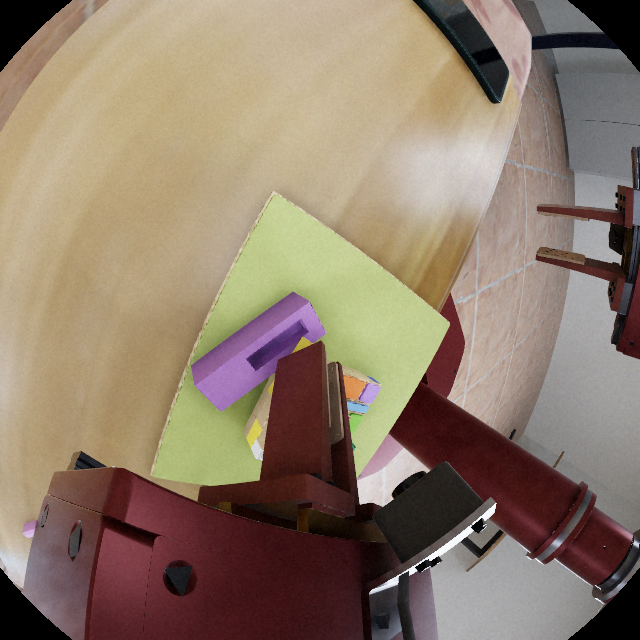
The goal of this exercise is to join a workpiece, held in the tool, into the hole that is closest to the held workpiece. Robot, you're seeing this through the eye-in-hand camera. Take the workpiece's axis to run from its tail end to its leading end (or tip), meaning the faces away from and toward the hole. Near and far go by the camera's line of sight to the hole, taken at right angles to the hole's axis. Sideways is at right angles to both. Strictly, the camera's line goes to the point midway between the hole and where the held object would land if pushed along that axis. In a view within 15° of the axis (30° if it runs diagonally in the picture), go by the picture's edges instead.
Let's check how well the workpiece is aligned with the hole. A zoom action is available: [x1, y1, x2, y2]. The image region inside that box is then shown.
[200, 290, 350, 440]
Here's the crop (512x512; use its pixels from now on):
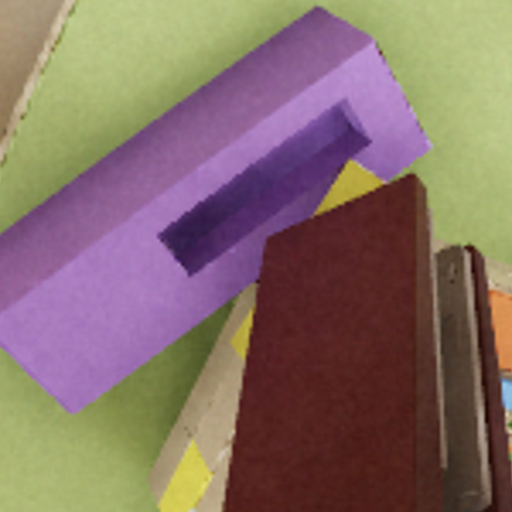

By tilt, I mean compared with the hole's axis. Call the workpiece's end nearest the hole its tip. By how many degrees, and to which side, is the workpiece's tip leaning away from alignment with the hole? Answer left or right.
2.9 degrees, left

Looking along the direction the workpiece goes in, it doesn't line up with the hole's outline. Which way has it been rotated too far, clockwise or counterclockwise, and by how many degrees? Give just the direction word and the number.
counterclockwise 22.2

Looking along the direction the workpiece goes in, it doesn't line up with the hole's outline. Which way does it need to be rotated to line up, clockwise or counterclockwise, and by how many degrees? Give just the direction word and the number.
clockwise 22.2

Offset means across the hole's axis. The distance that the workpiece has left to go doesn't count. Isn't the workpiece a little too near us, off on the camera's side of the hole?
No

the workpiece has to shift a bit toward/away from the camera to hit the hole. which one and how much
toward, 12.0 mm

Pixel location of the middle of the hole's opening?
(266, 187)

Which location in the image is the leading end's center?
(308, 262)

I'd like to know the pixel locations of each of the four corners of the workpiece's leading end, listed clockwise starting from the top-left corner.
(350, 159), (387, 182), (270, 359), (230, 342)

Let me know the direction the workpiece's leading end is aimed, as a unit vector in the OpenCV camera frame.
[-0.51, -0.28, 0.81]

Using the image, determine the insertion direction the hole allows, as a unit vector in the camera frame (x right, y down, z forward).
[-0.47, -0.31, 0.82]

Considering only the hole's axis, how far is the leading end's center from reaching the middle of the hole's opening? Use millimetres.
3.6 mm

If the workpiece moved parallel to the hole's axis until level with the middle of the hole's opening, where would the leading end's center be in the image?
(299, 251)

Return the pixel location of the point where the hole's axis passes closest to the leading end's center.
(275, 197)
